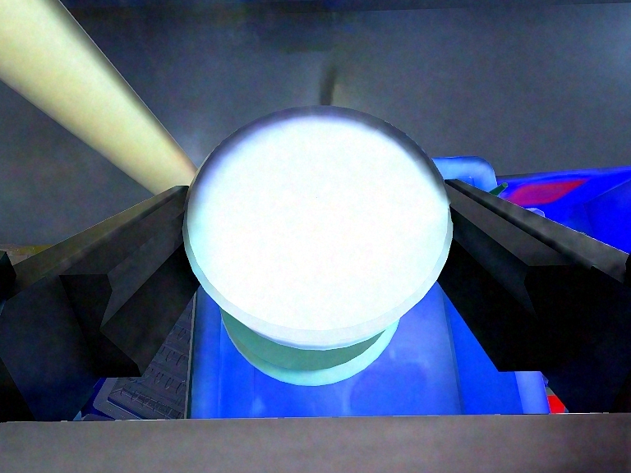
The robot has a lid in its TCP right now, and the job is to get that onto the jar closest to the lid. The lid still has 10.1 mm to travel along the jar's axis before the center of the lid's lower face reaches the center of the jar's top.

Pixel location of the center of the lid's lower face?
(317, 233)
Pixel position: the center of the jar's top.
(308, 269)
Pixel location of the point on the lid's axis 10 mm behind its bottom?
(317, 217)
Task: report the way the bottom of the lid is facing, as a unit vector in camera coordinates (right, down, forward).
[0.02, 0.43, 0.90]
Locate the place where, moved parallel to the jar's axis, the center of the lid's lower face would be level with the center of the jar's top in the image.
(317, 242)
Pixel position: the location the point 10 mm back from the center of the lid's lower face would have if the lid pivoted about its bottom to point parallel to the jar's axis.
(317, 222)
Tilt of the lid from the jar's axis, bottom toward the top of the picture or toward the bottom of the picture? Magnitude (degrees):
9° down
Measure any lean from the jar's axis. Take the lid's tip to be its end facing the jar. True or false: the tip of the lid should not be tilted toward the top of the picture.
False
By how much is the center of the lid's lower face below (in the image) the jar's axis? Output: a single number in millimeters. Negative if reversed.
-9.4
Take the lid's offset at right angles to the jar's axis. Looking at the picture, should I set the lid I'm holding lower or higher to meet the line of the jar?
lower
